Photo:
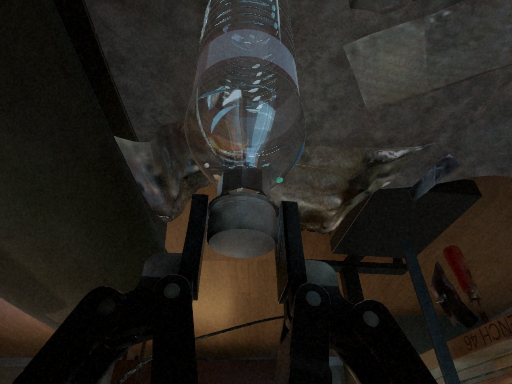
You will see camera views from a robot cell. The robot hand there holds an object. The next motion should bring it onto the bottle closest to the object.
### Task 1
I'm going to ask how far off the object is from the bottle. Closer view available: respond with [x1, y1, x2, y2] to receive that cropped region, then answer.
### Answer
[180, 150, 310, 280]
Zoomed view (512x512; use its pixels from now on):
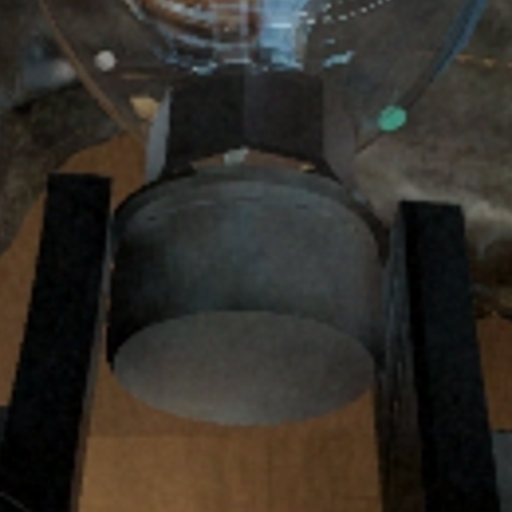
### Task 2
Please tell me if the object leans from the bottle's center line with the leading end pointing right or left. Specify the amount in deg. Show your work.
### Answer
Leading end at x=248, y=240
10 mm back along its center line: x=246, y=323
If it were straight, that would be at x=246, y=320
The difference has a component of 0.4 px left
At about 9.63 px/mm, that's 0.4 / 9.63 = 0.0 mm
Its tail end leans asin(0.0 / 10) = 0° that way
Final answer: 0 deg
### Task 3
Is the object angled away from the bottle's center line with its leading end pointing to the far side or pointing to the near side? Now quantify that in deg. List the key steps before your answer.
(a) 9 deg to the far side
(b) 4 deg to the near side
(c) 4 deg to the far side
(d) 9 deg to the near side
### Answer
If it were straight, the object would be seen about 55° from end-on
It's seen about 59° from end-on
Its tail end leans 59 - 55 = 4° to the far side, so its leading end points to the near side
Final answer: b
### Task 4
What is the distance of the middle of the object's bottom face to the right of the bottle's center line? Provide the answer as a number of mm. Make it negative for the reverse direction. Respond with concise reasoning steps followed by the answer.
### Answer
Leading end at x=248, y=240, bottle at x=249, y=207
Gap along the axis ≈ 7.7 mm
Pushed straight on, it lands at x=250, y=184
Its miss has a component of 0.2 px right
Scale that way ≈ 8.84 px/mm
Offset = 0.2 / 8.84 = 0.0 mm
Final answer: 0.0
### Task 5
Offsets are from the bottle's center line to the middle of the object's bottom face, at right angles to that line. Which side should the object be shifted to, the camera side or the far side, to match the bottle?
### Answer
The far side, 4.3 mm.
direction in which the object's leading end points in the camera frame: [0.01, -0.83, 0.56]
